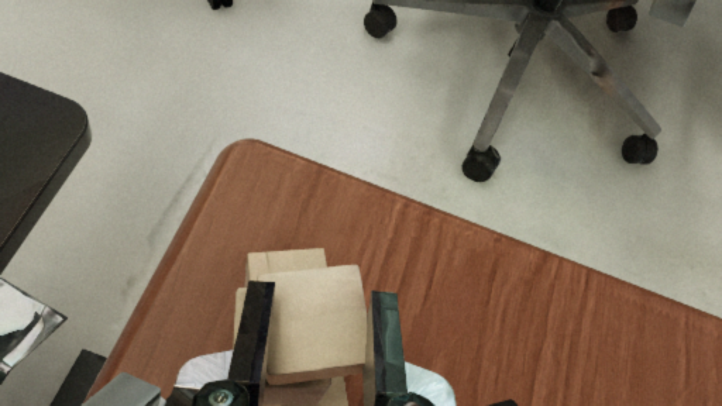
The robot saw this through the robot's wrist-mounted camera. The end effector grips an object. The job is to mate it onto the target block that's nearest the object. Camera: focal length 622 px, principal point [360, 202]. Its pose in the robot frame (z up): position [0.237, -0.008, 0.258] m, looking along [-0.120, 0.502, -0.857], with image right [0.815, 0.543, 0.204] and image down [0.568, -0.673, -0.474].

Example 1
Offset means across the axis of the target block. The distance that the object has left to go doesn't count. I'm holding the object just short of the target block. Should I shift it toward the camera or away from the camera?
I should shift it toward the camera.

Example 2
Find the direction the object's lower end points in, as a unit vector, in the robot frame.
[0.06, 0.07, -1.00]

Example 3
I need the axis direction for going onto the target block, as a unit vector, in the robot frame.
[0.00, 0.00, -1.00]

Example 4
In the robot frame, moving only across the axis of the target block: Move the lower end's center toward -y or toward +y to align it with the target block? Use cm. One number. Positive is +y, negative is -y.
-0.5

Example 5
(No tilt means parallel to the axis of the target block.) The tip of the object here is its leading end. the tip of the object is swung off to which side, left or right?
right

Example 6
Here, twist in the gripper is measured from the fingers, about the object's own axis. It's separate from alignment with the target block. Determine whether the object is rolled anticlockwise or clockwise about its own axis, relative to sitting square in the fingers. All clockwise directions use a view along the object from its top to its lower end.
Anticlockwise

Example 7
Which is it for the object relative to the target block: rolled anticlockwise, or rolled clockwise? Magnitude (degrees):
7° anticlockwise

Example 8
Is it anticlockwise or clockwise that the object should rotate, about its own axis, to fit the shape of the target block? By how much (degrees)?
7° clockwise

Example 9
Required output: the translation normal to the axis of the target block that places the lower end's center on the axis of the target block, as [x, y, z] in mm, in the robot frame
[-6.5, -4.9, 0.0]

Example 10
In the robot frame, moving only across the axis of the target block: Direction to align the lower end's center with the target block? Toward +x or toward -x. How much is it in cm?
0.7 cm -x
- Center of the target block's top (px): [283, 335]
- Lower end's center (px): [312, 330]
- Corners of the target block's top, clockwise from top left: [236, 286], [330, 288], [332, 386], [231, 387]
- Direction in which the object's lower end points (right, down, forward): [-0.11, 0.46, 0.88]
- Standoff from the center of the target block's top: 0.5 cm
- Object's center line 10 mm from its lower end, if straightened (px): [316, 320]
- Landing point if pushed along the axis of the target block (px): [310, 335]
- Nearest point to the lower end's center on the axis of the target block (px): [284, 330]
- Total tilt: 5°
